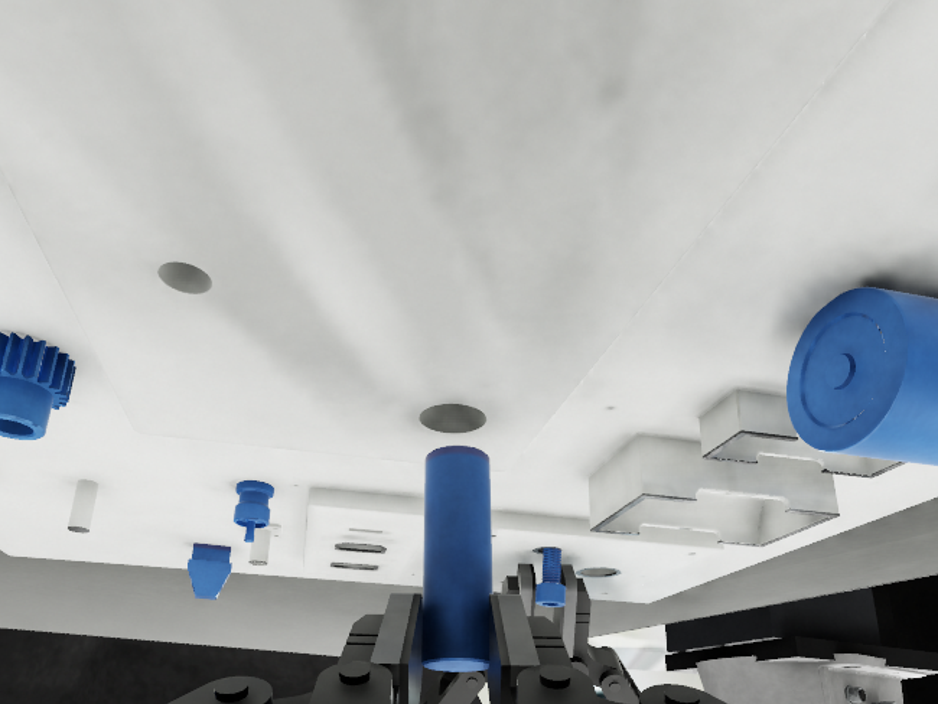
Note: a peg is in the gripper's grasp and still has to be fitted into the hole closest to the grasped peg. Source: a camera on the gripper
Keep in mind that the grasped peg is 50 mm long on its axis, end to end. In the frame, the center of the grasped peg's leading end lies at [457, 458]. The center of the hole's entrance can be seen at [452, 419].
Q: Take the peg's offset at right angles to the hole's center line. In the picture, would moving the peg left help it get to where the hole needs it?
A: Yes
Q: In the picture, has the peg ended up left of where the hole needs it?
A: No
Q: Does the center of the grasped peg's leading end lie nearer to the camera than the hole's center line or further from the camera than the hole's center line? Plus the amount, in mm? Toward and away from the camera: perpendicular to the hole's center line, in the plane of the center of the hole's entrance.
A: 0 mm
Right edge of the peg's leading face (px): [490, 458]
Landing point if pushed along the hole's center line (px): [458, 419]
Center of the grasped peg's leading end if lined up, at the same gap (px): [451, 458]
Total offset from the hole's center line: 1 mm
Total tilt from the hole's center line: 3°
